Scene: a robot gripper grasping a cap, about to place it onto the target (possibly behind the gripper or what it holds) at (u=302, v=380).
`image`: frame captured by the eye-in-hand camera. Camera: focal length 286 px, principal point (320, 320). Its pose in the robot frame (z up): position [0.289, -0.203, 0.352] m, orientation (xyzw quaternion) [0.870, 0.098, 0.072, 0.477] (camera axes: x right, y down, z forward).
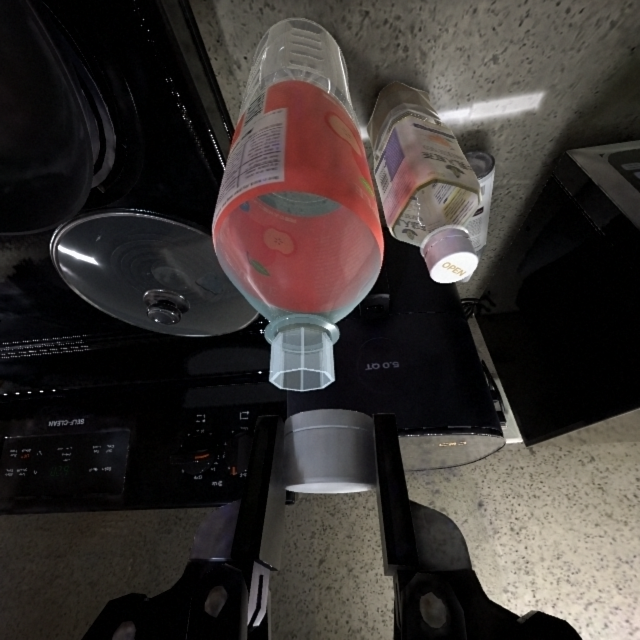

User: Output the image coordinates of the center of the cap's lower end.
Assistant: (329, 422)
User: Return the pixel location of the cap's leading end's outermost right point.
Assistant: (372, 422)
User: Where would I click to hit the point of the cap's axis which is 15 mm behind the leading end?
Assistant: (330, 470)
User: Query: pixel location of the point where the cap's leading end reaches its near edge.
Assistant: (330, 407)
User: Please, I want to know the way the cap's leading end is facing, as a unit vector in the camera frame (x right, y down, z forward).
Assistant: [-0.01, -0.81, 0.59]
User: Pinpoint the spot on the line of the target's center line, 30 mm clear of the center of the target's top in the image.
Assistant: (301, 465)
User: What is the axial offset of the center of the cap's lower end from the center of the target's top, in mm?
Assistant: 17.3
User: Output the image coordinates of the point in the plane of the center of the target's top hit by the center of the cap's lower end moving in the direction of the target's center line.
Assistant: (326, 376)
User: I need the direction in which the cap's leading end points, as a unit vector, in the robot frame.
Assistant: [0.03, -0.06, -1.00]
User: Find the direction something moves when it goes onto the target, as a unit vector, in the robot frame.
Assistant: [0.00, 0.00, -1.00]
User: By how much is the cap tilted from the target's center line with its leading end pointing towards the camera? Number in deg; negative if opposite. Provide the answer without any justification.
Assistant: -4
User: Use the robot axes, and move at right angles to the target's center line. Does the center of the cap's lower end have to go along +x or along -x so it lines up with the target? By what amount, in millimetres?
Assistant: 8.6 mm -x
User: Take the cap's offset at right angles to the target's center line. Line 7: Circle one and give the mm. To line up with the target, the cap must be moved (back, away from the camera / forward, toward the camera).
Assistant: Back, away from the camera, 3.9 mm
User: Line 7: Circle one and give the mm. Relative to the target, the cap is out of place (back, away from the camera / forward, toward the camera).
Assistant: Forward, toward the camera, 3.9 mm
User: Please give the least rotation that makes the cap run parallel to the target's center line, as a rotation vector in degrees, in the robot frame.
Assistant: [3, 2, 0]
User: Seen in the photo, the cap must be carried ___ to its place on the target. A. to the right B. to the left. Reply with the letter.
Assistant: B
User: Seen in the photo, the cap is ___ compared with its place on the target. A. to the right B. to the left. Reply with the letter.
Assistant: A
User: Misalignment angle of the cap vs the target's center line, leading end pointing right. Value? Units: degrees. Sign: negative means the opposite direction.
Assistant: 1
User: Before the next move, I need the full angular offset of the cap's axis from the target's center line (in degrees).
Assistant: 4
